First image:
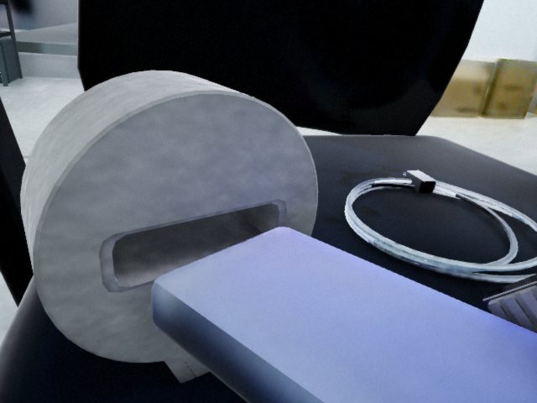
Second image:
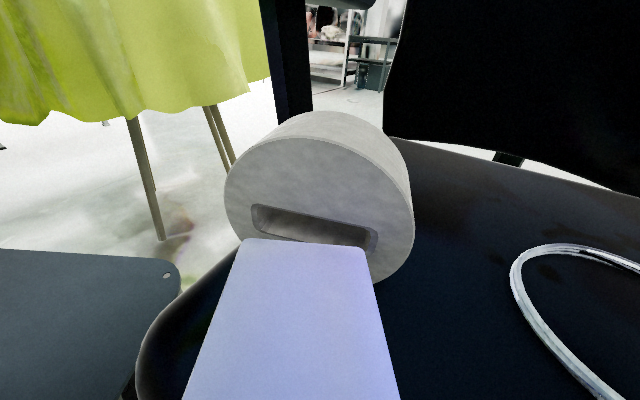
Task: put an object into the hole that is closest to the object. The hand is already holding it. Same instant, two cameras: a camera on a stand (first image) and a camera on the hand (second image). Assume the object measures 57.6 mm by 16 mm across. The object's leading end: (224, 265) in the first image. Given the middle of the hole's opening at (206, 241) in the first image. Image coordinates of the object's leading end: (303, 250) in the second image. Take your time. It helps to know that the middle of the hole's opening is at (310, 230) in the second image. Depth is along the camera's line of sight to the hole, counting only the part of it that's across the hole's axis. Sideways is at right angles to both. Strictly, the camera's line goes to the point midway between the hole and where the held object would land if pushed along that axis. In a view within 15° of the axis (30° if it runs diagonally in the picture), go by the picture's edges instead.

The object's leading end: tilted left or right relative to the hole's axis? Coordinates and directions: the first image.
Left
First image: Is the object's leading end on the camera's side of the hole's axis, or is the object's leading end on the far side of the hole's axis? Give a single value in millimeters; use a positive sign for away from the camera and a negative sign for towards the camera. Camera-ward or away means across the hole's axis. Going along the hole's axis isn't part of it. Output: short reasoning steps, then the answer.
The first image: leading end at (224, 265), hole at (206, 241)
The second image: leading end at (303, 250), hole at (310, 230)
Let g be the gap along the axis, d the offset away from the first image's camera, and s the offset to the right in the first image
s ≈ -0.8 mm
In the first image it looks 9.4 mm out along the axis: 0.65 g + 0.76 d = 9.4
In the second image it looks 0.6 mm across the axis (right is positive): 0.76 d + 0.65 s = 0.6
Solving: g = 12.7 mm, d = 1.5 mm
=> 1.5
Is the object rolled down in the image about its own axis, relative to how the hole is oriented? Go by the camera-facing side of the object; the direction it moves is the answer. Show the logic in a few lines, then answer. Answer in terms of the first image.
Across its leading end, its midline runs from (223, 283) to (226, 245)
Matched to the hole, that would run from (224, 283) to (224, 246)
So it's rolled about 4° up in the image
=> No
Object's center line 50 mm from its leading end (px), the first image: (368, 347)
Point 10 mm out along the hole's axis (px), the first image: (220, 256)
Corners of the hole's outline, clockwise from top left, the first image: (110, 238), (280, 201), (275, 244), (116, 291)
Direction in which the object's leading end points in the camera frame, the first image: [-0.76, -0.30, 0.57]
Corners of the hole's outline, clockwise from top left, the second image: (255, 204), (372, 230), (365, 256), (259, 230)
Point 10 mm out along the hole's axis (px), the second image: (305, 244)
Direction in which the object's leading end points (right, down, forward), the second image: [-0.02, -0.56, 0.83]
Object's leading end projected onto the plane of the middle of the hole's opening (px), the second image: (311, 232)
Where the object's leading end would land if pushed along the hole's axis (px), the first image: (206, 245)
